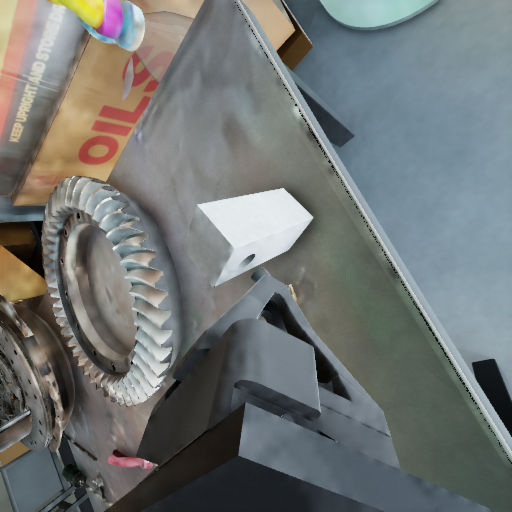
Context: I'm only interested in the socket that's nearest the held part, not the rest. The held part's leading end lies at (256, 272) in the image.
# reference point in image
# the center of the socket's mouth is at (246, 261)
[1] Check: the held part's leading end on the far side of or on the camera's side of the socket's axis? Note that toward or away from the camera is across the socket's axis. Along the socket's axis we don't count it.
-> Far side
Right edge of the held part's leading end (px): (263, 266)
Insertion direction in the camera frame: [-0.63, -0.72, 0.29]
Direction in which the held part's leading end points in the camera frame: [-0.64, -0.71, 0.30]
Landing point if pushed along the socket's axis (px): (250, 264)
